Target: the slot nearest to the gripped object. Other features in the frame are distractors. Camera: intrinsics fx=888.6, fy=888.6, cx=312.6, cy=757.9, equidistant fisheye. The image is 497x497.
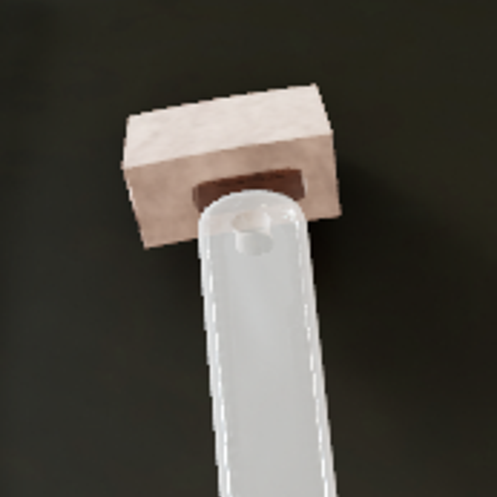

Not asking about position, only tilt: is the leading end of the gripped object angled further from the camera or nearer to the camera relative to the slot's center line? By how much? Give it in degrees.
11° nearer
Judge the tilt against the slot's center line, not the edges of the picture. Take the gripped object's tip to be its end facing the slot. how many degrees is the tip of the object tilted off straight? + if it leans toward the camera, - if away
+11°
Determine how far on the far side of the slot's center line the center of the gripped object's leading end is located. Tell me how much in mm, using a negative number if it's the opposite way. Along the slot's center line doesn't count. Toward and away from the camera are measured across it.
0.0
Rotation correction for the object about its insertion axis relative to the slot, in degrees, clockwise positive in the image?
-3
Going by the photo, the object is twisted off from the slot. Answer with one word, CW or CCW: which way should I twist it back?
CCW
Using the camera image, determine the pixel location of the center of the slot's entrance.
(249, 192)
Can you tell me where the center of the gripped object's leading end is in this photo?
(249, 198)
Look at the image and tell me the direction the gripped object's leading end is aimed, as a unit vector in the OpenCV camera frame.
[-0.11, -0.96, 0.26]
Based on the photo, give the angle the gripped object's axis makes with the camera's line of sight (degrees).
38
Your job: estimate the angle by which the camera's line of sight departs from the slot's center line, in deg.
27
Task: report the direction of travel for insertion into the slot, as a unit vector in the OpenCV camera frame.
[-0.11, -0.89, 0.43]
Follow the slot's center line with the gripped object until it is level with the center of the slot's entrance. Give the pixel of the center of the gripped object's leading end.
(248, 192)
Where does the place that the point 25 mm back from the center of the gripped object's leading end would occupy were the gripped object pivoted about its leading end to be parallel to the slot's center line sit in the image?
(256, 256)
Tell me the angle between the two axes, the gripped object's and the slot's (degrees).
11
